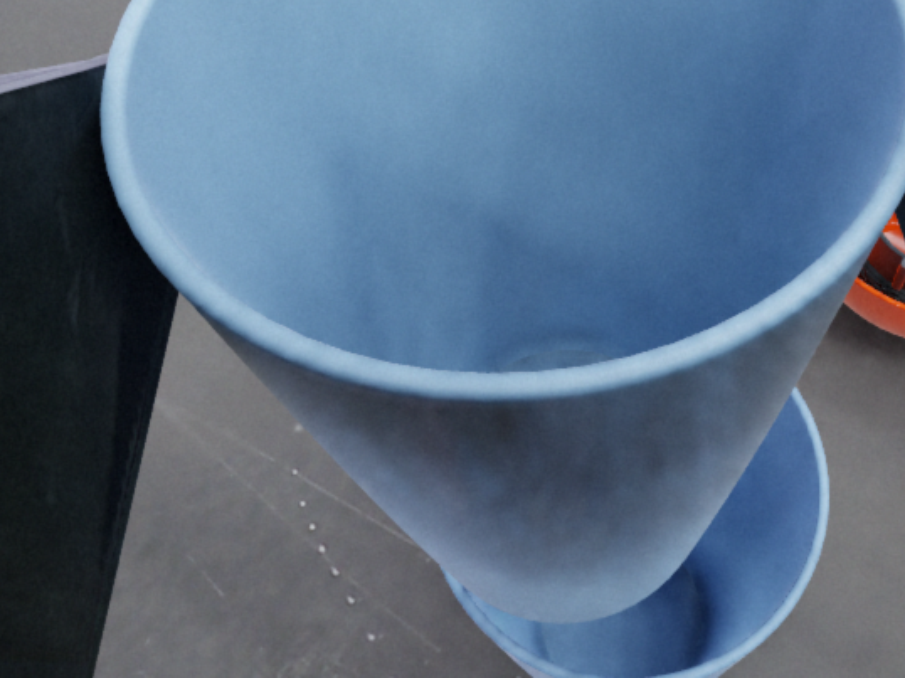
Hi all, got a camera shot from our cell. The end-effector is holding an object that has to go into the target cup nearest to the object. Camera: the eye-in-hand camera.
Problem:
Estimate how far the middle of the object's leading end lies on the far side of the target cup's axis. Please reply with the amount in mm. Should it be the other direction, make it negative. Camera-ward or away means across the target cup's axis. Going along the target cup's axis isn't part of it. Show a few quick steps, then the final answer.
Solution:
Lower end at (566, 472), target cup at (627, 468)
Gap along the axis ≈ 19.5 mm
Pushed straight in, it lands at (569, 507)
Its miss has a component of 37.0 px to the near side
Scale that way ≈ 4.63 px/mm
Offset = 37.0 / 4.63 = 8.0 mm
Final answer: -8.0
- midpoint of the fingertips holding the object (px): (523, 8)
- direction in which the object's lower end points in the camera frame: [-0.01, 0.60, 0.80]
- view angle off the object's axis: 21°
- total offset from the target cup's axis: 14.8 mm
